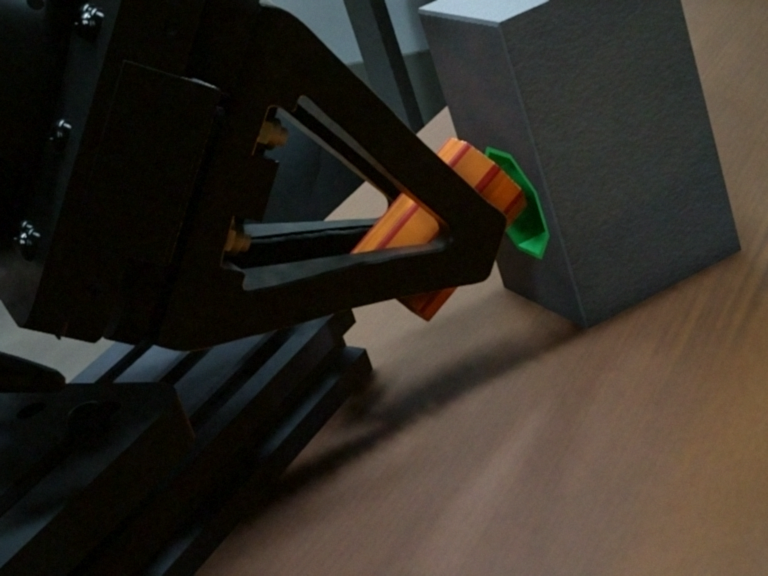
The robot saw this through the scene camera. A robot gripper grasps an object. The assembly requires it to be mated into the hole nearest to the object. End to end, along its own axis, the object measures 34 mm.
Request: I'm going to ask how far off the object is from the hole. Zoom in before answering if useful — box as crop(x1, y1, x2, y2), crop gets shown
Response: crop(310, 0, 620, 310)
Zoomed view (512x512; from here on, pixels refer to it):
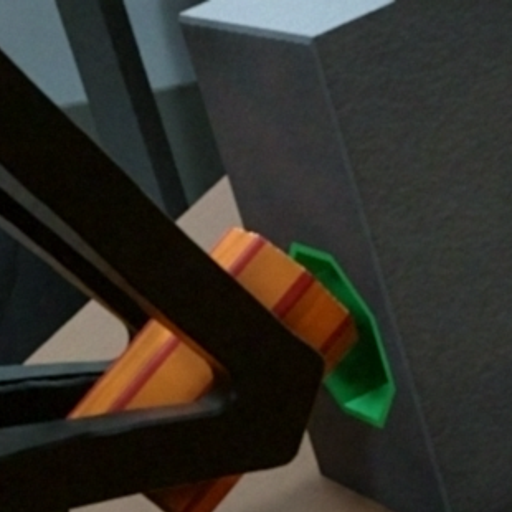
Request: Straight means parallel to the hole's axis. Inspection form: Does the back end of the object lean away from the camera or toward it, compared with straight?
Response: The back end leans 11° away from the camera.
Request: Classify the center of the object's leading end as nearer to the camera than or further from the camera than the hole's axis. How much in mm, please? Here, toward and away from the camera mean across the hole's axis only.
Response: Nearer, 6.7 mm
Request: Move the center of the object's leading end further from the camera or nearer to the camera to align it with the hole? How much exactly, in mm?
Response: Further, 6.7 mm
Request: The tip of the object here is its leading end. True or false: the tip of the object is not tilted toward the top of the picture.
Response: False
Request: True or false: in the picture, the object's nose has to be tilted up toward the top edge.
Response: False
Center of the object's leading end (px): (295, 281)
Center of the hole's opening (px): (337, 335)
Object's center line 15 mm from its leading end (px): (223, 367)
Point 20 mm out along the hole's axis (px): (211, 395)
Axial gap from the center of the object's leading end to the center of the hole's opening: 4.8 mm
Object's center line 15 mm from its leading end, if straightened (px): (199, 327)
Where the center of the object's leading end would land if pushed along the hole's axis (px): (326, 267)
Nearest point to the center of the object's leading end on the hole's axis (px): (307, 349)
